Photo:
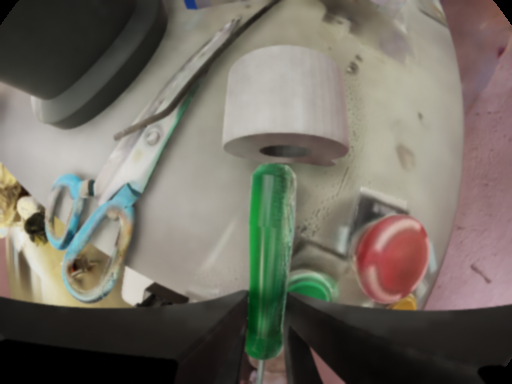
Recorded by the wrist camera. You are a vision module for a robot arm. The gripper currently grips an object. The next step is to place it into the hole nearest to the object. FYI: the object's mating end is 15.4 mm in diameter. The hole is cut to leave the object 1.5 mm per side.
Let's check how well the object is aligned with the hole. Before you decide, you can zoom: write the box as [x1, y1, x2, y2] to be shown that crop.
[180, 120, 390, 330]
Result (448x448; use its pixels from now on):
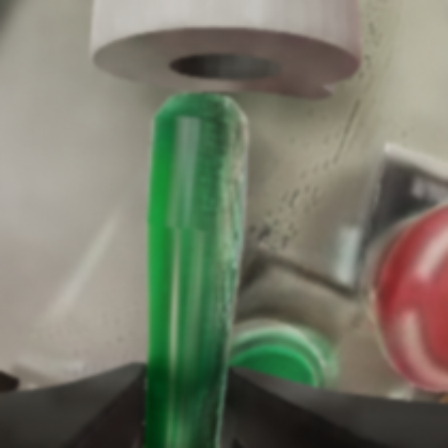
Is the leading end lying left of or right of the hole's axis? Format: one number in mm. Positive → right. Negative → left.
-3.8
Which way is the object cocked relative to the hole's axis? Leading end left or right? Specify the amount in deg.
0°
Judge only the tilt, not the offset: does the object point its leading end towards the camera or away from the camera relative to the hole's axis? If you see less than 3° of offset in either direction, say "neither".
neither
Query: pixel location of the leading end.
(201, 94)
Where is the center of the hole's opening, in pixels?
(225, 68)
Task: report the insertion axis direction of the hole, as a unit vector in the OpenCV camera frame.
[0.04, -1.00, 0.04]
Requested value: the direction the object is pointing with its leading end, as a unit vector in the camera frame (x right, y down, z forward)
[0.05, -1.00, 0.03]
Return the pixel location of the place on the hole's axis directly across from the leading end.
(225, 96)
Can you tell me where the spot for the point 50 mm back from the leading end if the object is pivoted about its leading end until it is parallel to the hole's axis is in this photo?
(186, 392)
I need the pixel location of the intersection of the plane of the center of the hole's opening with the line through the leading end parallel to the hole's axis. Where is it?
(202, 66)
